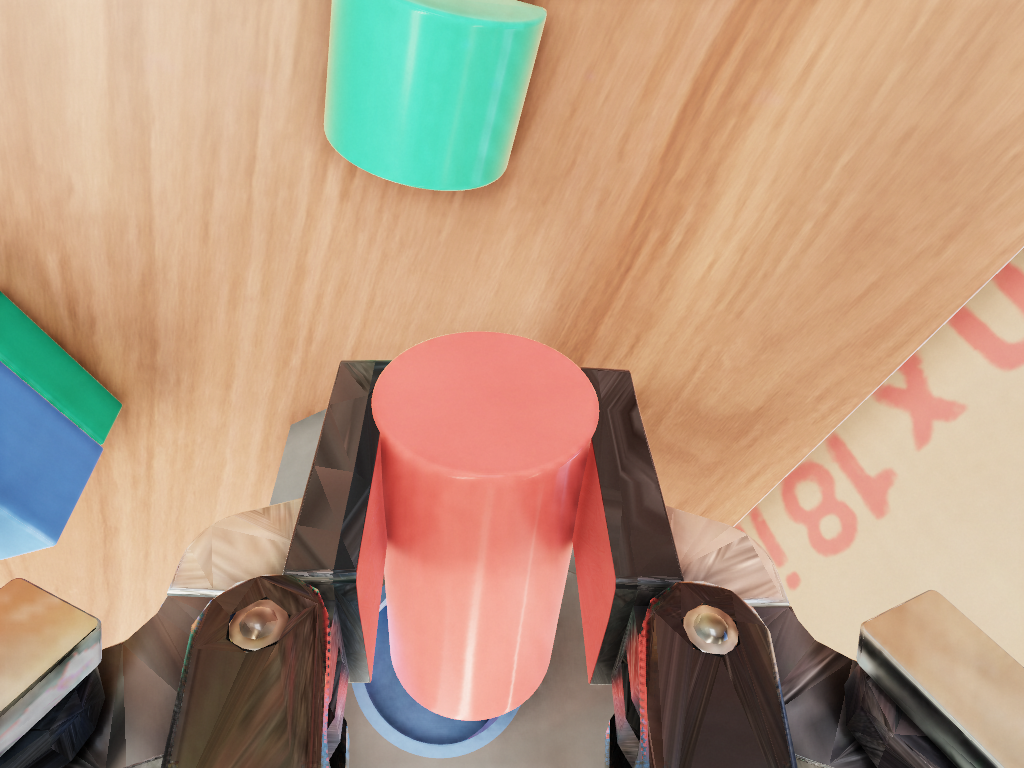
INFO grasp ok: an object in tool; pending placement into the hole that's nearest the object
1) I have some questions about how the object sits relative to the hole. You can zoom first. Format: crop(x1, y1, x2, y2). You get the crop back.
crop(290, 238, 820, 768)
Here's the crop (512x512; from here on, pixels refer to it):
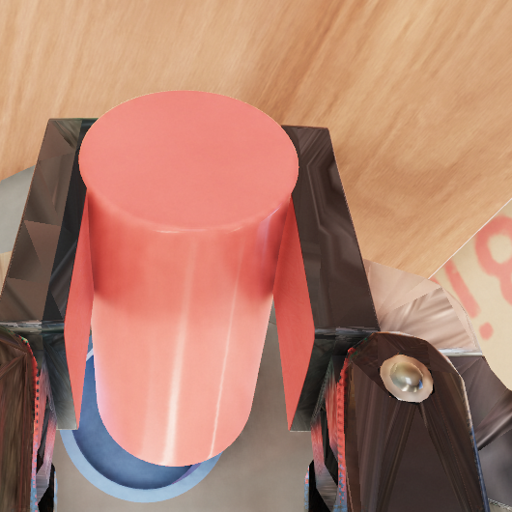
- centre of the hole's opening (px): [147, 402]
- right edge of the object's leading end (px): [251, 386]
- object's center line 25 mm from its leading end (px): [180, 311]
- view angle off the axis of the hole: 14°
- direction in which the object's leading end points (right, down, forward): [-0.07, 0.77, 0.63]
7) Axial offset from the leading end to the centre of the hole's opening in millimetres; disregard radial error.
Hard to tell when looking along the axis: probably 3 to 19 mm. A look from the side would help.
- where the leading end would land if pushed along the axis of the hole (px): [167, 397]
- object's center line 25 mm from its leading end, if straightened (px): [207, 360]
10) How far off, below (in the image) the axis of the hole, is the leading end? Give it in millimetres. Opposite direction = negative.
-1.2
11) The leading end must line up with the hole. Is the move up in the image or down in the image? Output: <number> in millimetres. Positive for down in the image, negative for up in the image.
1.2
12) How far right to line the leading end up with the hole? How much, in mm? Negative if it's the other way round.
-4.0
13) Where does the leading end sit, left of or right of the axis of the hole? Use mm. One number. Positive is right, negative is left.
4.0
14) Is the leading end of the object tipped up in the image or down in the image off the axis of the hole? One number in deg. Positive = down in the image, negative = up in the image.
19
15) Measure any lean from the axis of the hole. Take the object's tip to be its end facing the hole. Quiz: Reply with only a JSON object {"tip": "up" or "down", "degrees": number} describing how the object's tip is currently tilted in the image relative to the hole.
{"tip": "down", "degrees": 19}
